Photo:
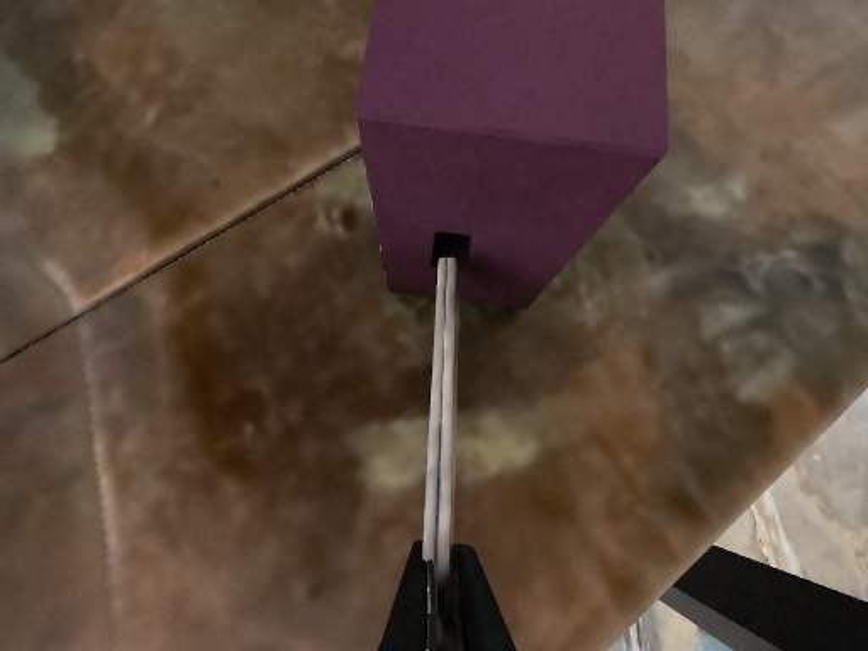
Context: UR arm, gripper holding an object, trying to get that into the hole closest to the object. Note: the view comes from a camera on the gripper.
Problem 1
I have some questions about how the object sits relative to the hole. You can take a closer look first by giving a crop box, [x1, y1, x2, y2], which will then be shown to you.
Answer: [230, 100, 640, 510]
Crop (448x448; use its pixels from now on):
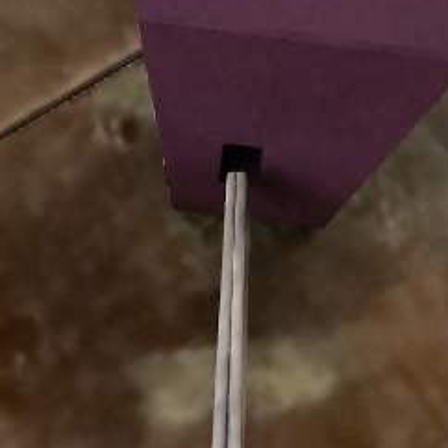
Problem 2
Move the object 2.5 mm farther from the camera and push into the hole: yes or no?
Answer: No. That move goes the wrong way. Swing the object's tail end 4 deg left, pivoting on its leading end. Roll it 9 deg clockwise, as seen from its tail end. Shift the object 2.5 mm closer to the camera. Then slide it straight in.
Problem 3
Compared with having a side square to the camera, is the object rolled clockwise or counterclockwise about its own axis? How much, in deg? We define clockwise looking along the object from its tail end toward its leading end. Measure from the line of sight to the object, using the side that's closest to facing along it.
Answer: 5 deg counterclockwise
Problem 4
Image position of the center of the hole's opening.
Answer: (242, 167)
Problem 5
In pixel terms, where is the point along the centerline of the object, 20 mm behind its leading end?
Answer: (235, 275)
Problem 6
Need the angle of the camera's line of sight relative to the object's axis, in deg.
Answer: 67
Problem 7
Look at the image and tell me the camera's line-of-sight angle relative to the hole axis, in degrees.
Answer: 66
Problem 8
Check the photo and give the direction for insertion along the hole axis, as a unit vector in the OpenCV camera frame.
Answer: [0.12, -0.96, 0.25]
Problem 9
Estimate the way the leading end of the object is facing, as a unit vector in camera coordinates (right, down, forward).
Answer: [0.05, -0.96, 0.27]
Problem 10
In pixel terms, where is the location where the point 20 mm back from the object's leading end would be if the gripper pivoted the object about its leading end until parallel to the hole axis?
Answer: (228, 275)
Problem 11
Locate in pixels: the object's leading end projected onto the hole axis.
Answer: (240, 180)
